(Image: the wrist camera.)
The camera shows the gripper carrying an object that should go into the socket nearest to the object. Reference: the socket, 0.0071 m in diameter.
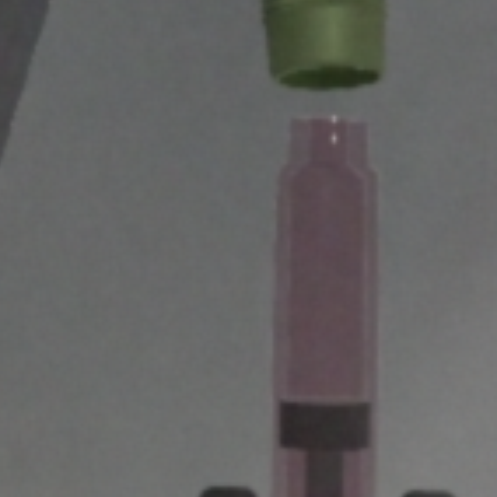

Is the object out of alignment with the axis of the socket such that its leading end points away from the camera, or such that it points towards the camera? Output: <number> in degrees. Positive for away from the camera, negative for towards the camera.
-8
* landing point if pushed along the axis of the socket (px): [326, 69]
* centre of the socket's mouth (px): [328, 78]
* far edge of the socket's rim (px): [329, 89]
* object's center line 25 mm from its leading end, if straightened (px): [350, 475]
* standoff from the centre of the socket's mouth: 3.4 mm
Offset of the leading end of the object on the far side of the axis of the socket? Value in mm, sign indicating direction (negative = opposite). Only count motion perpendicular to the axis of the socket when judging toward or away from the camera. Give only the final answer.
-3.0
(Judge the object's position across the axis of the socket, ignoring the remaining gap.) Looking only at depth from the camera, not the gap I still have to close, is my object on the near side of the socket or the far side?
It's on the near side.
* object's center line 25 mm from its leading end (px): [324, 473]
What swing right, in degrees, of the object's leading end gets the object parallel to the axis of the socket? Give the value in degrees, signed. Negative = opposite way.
-4
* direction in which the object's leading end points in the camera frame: [0.03, -0.98, -0.17]
